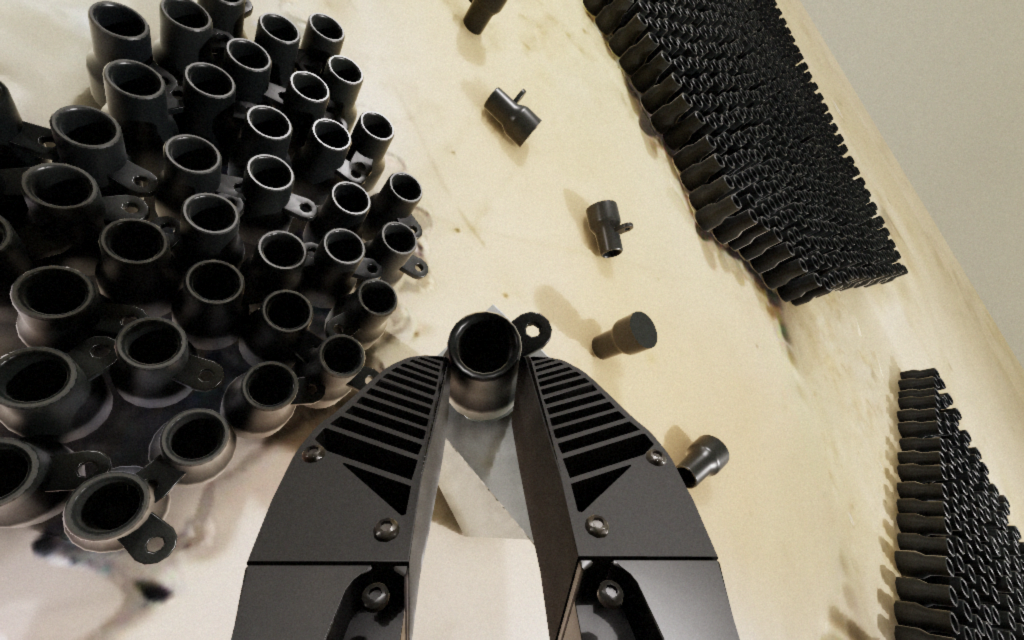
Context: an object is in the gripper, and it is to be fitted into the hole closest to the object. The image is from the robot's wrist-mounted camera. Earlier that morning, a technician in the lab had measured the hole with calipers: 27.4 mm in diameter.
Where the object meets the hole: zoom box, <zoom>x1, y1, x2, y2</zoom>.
<zoom>380, 300, 580, 500</zoom>
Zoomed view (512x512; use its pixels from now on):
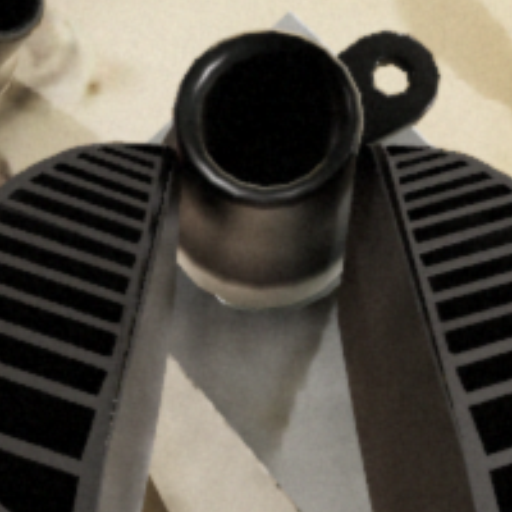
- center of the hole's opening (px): (272, 209)
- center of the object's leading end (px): (264, 205)
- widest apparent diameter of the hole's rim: 209 px
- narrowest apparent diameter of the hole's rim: 194 px
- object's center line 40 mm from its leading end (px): (268, 118)
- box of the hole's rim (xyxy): [174, 112, 373, 312]
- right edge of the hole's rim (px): (375, 204)
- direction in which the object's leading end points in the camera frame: [-0.07, 0.34, 0.94]
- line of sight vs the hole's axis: 20°
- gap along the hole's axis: 4.1 mm
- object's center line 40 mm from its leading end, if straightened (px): (171, 101)
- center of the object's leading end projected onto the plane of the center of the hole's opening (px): (270, 213)
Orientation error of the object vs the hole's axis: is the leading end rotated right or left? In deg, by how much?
left, 14°
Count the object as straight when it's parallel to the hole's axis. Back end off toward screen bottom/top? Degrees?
Toward screen bottom, 3°
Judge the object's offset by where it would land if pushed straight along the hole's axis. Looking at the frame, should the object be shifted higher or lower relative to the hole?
Higher
